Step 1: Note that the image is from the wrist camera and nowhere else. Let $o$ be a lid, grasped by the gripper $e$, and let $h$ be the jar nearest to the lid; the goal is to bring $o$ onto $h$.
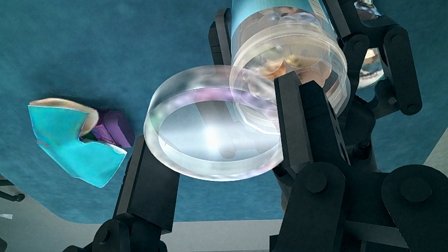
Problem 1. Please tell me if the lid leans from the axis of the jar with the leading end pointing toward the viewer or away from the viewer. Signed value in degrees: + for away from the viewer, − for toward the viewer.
0

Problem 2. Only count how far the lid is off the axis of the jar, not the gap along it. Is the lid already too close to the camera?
Yes

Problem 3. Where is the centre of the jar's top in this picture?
[291, 100]

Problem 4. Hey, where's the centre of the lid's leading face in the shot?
[220, 121]

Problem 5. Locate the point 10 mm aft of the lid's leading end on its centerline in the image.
[219, 141]

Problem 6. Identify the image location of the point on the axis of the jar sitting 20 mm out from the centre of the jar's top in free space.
[297, 135]

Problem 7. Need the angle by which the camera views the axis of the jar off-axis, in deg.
45

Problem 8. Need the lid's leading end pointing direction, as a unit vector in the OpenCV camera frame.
[0.03, -0.75, 0.66]

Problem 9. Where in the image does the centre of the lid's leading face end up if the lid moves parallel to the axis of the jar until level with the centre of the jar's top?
[221, 89]

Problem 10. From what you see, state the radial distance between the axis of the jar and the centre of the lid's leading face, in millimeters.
32.0
